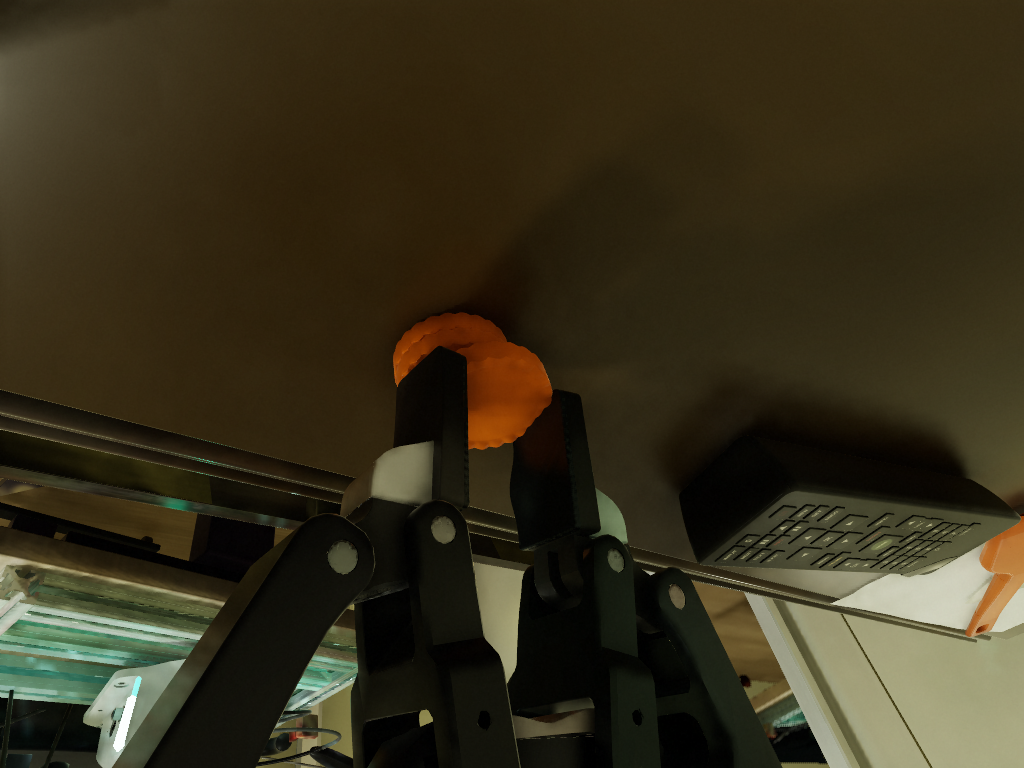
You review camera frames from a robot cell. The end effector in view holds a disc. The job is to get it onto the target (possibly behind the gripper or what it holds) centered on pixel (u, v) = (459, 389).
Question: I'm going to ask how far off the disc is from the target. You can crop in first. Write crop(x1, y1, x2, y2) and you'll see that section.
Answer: crop(290, 200, 590, 500)
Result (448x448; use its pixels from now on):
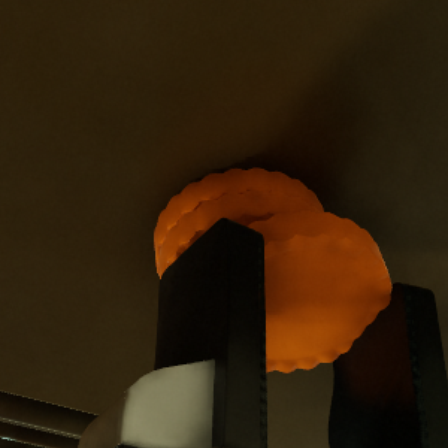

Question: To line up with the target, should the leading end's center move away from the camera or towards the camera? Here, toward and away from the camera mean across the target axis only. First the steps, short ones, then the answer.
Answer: Leading end at [291, 282], target at [253, 283]
Gap along the axis ≈ 3.8 mm
Pushed straight on, it lands at [287, 266]
Its miss has a component of 9.8 px towards the camera
Scale that way ≈ 3.93 px/mm
Offset = 9.8 / 3.93 = 2.5 mm
Final answer: Away

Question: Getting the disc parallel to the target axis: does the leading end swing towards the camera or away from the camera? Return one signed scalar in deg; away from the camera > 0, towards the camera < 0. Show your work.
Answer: If it were straight, the disc would be seen about 47° from end-on
It's seen about 46° from end-on
Its back end leans 47 - 46 = 1° towards the camera, so its leading end points away from the camera
Final answer: -1
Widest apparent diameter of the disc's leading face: 188 px
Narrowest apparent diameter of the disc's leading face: 131 px
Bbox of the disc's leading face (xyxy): [198, 209, 381, 345]
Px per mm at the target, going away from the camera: 3.9
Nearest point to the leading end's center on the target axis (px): [256, 299]
